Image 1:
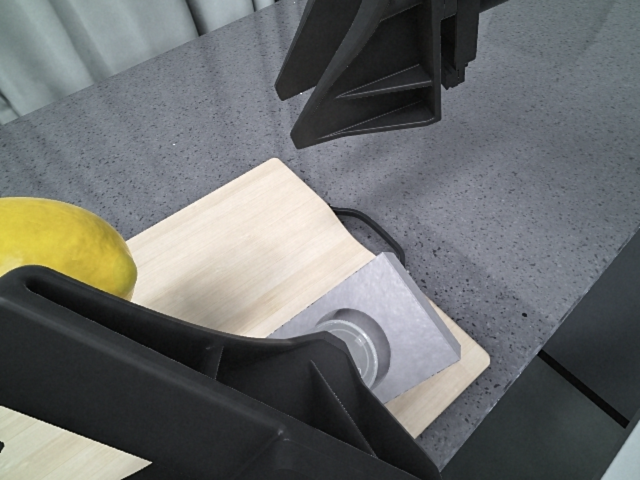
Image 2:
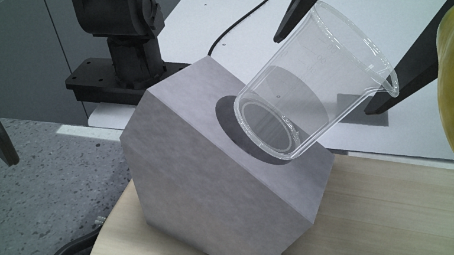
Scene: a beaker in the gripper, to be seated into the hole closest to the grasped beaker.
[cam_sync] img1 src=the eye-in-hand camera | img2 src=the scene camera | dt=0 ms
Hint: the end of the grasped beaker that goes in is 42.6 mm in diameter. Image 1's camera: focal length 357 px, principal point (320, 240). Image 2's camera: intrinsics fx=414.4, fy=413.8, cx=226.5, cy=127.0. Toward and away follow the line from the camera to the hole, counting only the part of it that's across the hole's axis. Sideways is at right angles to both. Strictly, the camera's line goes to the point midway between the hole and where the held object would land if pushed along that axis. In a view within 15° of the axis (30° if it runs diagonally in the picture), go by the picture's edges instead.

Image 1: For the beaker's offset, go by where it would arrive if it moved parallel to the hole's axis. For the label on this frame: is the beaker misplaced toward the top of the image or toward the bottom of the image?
Bottom
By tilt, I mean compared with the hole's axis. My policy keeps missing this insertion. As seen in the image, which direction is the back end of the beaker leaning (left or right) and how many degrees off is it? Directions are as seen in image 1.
Left, 4 degrees
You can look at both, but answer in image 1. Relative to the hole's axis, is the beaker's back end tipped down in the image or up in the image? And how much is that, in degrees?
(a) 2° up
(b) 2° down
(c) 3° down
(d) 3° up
c
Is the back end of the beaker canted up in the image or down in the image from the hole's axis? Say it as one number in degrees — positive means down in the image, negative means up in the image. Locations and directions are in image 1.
3
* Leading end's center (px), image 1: (342, 356)
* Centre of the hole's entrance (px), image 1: (348, 351)
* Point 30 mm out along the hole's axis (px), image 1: (329, 366)
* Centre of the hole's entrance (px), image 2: (256, 128)
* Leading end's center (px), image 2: (265, 127)
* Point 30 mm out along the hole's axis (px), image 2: (291, 83)
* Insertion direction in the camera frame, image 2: [-0.51, 0.68, 0.52]
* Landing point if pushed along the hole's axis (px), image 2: (262, 132)
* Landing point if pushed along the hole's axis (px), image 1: (344, 355)
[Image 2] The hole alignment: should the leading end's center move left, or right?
Left
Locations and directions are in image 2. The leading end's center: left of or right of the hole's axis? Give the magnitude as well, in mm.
Right, 3.4 mm
